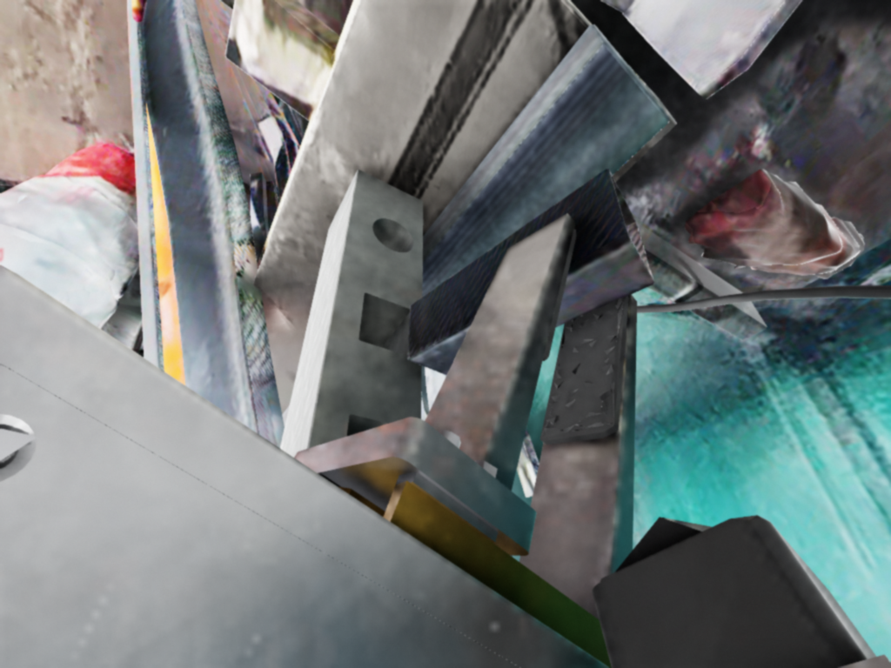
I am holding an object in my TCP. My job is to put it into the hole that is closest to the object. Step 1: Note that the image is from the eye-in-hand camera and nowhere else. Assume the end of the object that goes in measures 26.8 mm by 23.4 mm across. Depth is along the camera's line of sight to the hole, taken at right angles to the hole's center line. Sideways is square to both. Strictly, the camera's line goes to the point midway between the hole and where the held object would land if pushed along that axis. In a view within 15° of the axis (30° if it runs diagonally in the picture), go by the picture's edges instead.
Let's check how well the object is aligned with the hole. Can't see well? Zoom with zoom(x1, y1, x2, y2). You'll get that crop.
zoom(330, 170, 670, 510)
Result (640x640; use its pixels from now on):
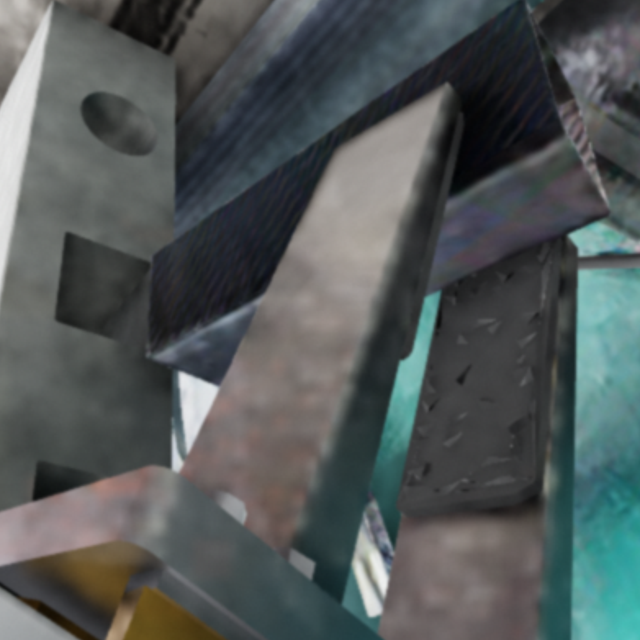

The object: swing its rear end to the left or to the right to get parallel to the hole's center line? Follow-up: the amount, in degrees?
14 degrees left

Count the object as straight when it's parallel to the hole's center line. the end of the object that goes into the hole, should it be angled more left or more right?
right

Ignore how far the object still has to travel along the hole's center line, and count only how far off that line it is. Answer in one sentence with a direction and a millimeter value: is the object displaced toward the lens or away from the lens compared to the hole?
It is displaced 3.4 mm toward the lens.

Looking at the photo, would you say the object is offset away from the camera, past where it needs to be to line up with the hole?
No

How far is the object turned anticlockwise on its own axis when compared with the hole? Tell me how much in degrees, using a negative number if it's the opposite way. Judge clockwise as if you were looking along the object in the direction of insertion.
3

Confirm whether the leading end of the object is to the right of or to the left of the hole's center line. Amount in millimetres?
18.2 mm right

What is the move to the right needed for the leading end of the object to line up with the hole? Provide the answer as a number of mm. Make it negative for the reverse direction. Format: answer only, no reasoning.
-18.2

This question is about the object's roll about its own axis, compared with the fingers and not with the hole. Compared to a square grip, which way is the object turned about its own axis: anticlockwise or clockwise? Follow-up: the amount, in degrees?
21 degrees anticlockwise
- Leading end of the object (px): (183, 321)
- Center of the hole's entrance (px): (107, 290)
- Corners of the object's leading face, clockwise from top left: (150, 254), (218, 289), (218, 389), (144, 358)
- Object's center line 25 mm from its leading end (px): (263, 277)
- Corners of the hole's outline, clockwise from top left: (65, 230), (154, 263), (151, 351), (54, 320)
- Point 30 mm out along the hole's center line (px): (168, 211)
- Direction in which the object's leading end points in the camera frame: [-0.69, 0.38, 0.62]

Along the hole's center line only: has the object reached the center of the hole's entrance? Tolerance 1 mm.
No
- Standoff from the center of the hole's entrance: 11.2 mm
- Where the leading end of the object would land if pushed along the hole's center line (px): (160, 347)
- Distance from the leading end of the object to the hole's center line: 18.5 mm
